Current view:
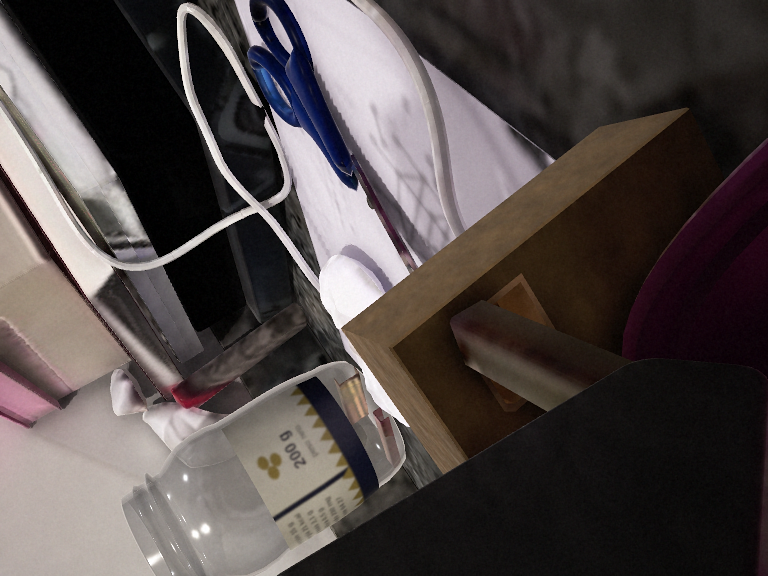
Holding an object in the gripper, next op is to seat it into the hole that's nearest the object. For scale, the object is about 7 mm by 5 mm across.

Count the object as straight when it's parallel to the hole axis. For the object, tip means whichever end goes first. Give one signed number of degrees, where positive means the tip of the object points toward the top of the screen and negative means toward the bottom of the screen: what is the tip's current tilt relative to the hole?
6

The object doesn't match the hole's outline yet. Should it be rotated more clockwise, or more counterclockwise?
It should be rotated more counterclockwise.

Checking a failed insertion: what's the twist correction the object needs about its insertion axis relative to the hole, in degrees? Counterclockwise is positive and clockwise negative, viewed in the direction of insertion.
9°

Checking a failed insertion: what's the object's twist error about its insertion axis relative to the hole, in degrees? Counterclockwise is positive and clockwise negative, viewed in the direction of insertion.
-9°

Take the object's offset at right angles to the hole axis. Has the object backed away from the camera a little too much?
No

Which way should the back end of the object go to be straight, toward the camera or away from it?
Toward the camera, by 6°.

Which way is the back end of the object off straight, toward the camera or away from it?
Away from the camera, by 6°.

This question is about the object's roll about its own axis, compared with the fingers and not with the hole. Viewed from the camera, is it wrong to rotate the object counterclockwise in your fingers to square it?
No
